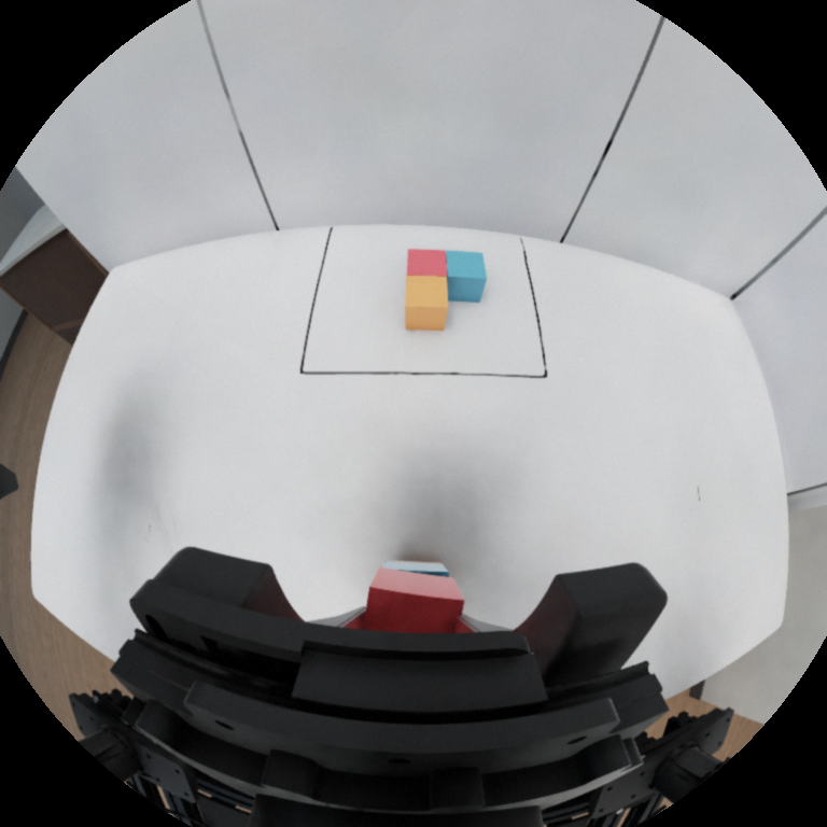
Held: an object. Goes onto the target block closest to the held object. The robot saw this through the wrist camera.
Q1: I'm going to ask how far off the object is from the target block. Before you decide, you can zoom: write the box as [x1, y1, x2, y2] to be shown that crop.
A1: [330, 530, 460, 660]
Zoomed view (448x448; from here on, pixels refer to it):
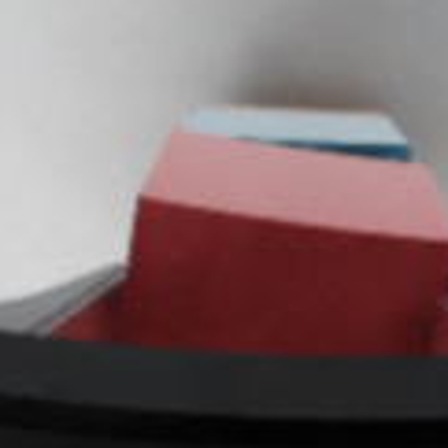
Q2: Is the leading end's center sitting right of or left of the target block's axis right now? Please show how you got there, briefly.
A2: Leading end at [278, 264], target block at [288, 249]
Gap along the axis ≈ 18.5 mm
Pushed straight on, it lands at [277, 238]
Its miss has a component of 11.4 px left
Scale that way ≈ 5.85 px/mm
Offset = 11.4 / 5.85 = 1.9 mm
Final answer: Left
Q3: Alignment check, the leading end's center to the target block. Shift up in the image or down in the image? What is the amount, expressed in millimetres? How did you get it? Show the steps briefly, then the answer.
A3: Leading end at [278, 264], target block at [288, 249]
Gap along the axis ≈ 18.5 mm
Pushed straight on, it lands at [277, 238]
Its miss has a component of 11.3 px up in the image
Scale that way ≈ 5.37 px/mm
Offset = 11.3 / 5.37 = 2.1 mm
Final answer: Down, 2.1 mm
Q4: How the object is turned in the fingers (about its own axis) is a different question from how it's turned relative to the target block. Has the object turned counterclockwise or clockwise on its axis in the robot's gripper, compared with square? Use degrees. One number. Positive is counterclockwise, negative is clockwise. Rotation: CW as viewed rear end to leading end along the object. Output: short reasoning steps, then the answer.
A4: Across its leading end, its midline runs from [151, 243] to [404, 279]
Square in the fingers, that would run from [150, 256] to [405, 266]
So it's rolled about 7° clockwise
Final answer: -7
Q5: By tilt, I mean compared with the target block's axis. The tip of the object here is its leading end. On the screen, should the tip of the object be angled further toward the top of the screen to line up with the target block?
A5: No
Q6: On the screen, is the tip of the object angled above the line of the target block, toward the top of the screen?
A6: Yes
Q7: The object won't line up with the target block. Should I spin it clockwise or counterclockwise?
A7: Spin it 6° counterclockwise.
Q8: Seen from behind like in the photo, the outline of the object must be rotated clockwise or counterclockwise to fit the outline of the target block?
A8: counterclockwise
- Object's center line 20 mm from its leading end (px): [276, 310]
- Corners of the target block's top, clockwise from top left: [178, 131], [412, 143], [398, 356], [165, 345]
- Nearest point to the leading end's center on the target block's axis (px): [290, 276]
